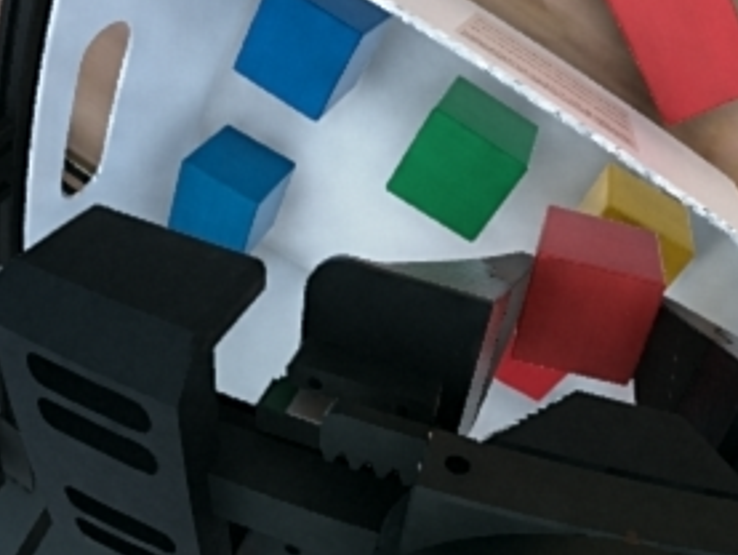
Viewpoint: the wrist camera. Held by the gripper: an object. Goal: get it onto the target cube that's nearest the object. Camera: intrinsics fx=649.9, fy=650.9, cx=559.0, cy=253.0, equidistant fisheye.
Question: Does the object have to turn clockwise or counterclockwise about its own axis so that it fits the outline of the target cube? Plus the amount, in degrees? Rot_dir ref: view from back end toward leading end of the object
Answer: clockwise, 16°
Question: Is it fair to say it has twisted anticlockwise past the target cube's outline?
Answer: Yes
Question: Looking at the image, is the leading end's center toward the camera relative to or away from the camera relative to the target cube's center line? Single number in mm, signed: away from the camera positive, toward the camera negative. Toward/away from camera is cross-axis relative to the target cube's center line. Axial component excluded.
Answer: -6.6
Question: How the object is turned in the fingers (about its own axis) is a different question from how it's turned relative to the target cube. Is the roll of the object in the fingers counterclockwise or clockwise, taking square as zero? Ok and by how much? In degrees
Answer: counterclockwise, 2°
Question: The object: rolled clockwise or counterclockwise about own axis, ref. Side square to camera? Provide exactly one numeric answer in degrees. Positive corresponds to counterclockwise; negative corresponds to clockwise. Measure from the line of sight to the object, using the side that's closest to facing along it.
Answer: -13
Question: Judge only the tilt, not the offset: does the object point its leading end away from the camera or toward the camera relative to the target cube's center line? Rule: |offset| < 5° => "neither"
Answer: away
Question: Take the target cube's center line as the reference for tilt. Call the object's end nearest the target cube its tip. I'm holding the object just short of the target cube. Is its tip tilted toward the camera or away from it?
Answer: Away from the camera.
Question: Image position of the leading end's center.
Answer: (588, 265)
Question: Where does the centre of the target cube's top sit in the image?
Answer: (624, 268)
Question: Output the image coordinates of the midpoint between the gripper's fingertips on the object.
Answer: (587, 281)
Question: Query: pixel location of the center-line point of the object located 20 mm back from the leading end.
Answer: (586, 303)
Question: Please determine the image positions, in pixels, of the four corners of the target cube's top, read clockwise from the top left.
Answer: (608, 204), (697, 255), (638, 325), (552, 281)
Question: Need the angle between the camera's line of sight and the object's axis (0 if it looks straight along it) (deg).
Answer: 27°
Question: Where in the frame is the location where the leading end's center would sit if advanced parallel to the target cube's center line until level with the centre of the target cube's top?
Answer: (590, 248)
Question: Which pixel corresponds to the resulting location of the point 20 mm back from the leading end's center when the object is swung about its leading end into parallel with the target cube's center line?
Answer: (584, 311)
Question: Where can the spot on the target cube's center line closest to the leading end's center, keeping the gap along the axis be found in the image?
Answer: (624, 287)
